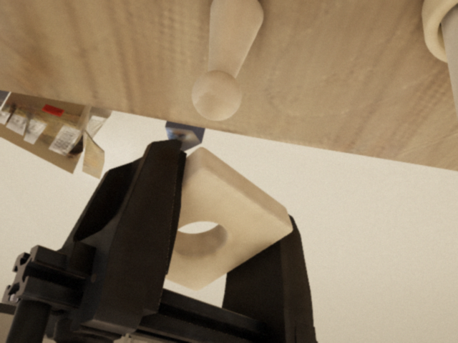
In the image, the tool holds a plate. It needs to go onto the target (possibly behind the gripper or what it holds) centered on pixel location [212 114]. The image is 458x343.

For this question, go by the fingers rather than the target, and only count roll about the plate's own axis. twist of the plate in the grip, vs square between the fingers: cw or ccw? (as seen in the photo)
cw

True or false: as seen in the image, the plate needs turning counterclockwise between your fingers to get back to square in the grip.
True

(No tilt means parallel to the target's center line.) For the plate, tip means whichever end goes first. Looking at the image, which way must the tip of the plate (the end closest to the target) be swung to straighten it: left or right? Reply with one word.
right

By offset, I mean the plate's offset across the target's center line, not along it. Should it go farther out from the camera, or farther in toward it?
Farther out from the camera, 1.5 mm.

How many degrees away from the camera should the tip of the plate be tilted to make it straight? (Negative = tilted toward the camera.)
-17.6°

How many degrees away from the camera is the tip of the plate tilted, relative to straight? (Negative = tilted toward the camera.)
17.6°

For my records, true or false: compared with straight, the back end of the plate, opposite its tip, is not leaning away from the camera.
True

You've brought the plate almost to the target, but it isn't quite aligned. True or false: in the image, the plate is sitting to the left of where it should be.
False
